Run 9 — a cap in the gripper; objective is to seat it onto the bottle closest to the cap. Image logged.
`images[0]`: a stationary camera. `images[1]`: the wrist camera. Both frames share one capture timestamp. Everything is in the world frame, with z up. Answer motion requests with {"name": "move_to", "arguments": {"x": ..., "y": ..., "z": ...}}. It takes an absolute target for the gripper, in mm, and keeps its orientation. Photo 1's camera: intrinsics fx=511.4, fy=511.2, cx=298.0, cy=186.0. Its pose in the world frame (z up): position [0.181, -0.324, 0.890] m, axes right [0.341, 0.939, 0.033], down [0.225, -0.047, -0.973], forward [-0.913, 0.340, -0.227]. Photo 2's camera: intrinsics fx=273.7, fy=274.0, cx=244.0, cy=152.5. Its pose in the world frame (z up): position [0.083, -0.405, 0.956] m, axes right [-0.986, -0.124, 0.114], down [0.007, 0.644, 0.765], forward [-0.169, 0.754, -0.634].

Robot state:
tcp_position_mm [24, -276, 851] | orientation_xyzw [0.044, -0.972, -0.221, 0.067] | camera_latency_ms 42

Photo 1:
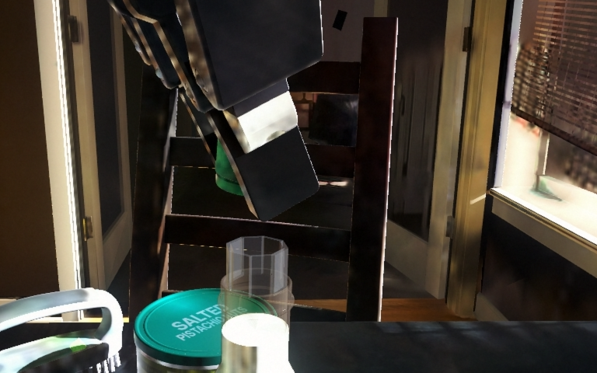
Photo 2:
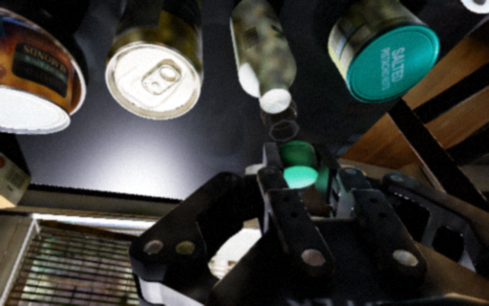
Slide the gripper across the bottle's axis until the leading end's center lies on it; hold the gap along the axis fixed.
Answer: {"name": "move_to", "arguments": {"x": 26, "y": -275, "z": 851}}
